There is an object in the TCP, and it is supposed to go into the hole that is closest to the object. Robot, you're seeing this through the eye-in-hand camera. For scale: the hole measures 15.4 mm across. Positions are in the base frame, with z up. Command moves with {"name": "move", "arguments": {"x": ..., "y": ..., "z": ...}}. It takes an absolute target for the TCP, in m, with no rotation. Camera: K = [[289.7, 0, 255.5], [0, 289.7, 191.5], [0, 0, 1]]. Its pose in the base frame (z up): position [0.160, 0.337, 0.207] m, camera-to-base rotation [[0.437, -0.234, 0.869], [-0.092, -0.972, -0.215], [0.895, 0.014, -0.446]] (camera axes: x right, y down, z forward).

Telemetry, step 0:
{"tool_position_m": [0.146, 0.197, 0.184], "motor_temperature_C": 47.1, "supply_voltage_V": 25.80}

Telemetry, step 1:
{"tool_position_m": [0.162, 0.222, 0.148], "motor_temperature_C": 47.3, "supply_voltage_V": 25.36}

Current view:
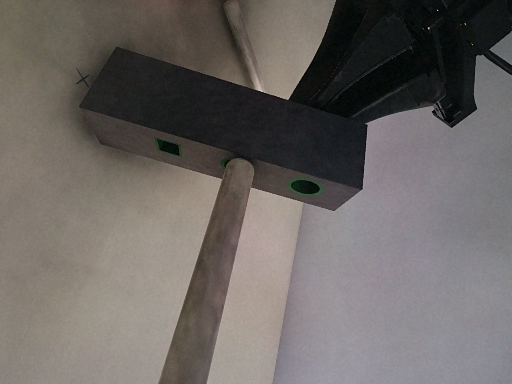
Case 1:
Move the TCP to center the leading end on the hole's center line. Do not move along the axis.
{"name": "move", "arguments": {"x": 0.165, "y": 0.220, "z": 0.144}}
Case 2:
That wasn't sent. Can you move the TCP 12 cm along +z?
{"name": "move", "arguments": {"x": 0.162, "y": 0.222, "z": 0.268}}
